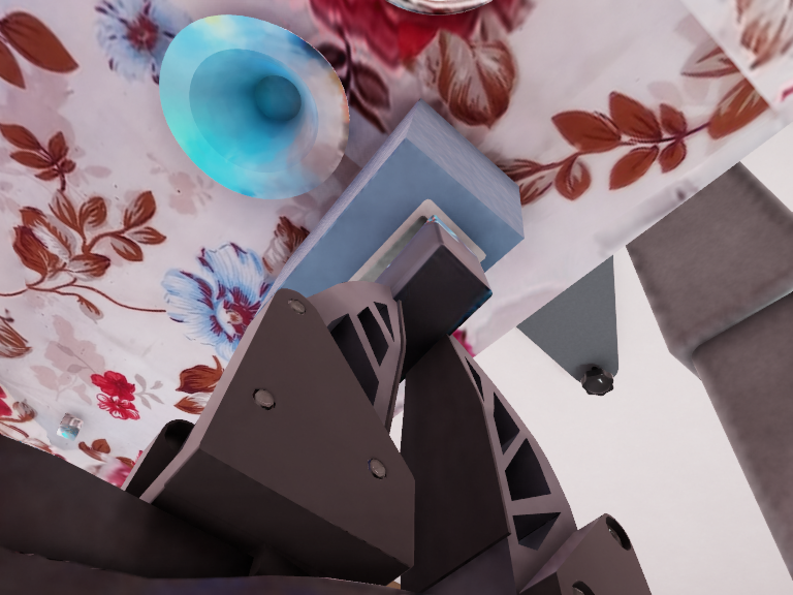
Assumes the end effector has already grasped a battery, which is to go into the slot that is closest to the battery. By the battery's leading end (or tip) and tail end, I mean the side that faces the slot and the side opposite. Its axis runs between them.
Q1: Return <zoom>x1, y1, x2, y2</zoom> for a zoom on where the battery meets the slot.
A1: <zoom>250, 120, 510, 380</zoom>
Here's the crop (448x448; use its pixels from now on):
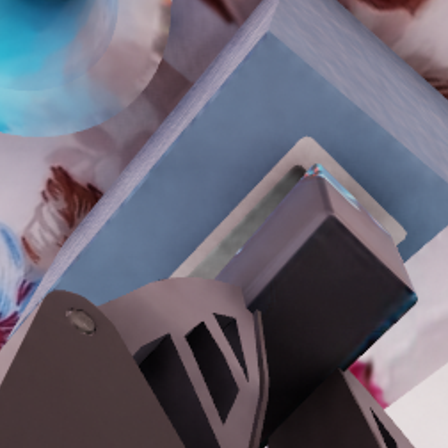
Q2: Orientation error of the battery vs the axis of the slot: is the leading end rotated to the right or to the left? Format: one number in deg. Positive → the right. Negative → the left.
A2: -7
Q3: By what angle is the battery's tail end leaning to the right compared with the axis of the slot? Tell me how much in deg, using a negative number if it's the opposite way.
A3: 7
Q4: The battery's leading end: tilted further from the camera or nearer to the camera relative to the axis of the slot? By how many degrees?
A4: Further, 12°
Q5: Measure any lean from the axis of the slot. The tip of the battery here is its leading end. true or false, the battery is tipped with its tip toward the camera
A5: false
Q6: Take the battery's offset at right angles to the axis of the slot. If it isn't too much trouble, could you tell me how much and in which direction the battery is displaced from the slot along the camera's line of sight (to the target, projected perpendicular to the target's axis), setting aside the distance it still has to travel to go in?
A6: 5 mm toward the camera
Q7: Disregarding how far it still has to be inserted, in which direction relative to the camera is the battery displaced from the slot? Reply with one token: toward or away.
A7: toward
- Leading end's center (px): (273, 288)
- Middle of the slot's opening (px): (259, 280)
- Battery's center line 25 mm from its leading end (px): (280, 358)
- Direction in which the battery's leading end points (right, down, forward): [-0.02, -0.42, 0.91]
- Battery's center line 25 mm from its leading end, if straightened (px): (252, 383)
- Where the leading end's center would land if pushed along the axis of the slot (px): (280, 259)
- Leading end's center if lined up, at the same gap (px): (252, 310)
